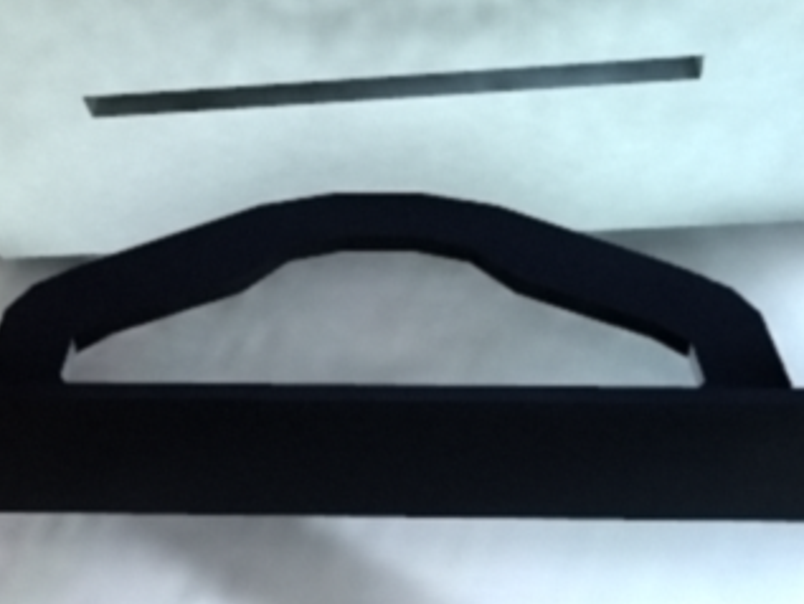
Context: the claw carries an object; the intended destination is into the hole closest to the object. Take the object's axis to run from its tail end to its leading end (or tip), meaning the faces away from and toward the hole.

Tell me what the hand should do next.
Tilt the object's tail end 19 degrees further from the camera, pivoting on its leading end. Roll it 7 degrees anticlockwise, as seen from its tail end. Then push it straight in.
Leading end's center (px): x=378, y=200
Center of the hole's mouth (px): x=383, y=88
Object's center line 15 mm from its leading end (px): x=379, y=340
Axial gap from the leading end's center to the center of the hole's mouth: 11.3 mm
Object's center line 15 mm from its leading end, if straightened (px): x=375, y=383
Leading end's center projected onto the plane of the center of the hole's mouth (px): x=380, y=88
